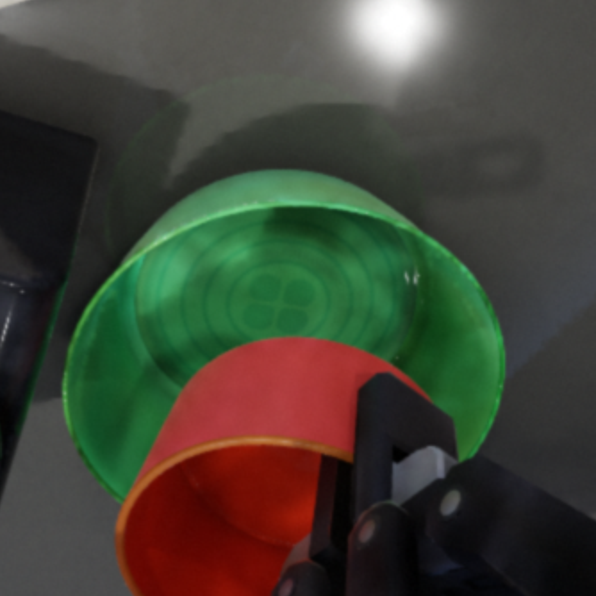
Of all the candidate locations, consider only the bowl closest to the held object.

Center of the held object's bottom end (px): (315, 444)
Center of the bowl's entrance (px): (291, 397)
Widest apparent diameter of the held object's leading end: 271 px
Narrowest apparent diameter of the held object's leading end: 199 px
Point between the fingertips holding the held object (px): (390, 418)
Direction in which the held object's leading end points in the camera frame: [0.14, -0.48, 0.86]
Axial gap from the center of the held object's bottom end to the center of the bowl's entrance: 19 mm
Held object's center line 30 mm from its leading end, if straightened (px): (331, 542)
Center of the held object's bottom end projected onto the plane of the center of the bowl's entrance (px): (307, 392)
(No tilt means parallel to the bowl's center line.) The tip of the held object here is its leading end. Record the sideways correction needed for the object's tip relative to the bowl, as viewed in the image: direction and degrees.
Left, 15°
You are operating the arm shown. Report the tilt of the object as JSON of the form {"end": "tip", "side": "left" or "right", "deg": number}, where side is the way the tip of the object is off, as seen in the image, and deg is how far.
{"end": "tip", "side": "right", "deg": 15}
